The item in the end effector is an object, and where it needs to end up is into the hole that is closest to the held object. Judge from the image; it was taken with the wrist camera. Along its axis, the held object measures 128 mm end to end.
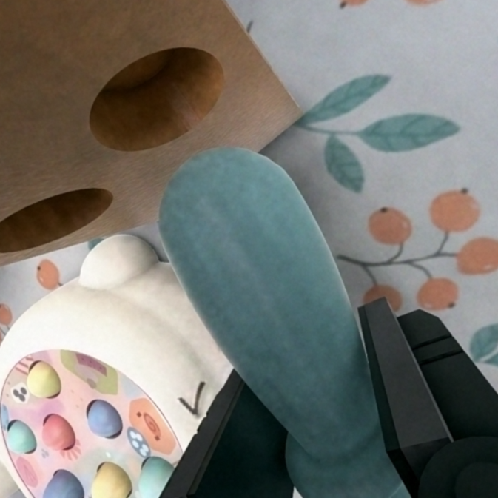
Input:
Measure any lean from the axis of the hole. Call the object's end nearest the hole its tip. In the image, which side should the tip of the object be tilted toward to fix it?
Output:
Left
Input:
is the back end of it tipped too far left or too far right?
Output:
left
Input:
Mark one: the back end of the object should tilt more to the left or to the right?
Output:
right
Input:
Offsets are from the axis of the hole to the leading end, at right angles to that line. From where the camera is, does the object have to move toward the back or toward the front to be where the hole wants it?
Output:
back
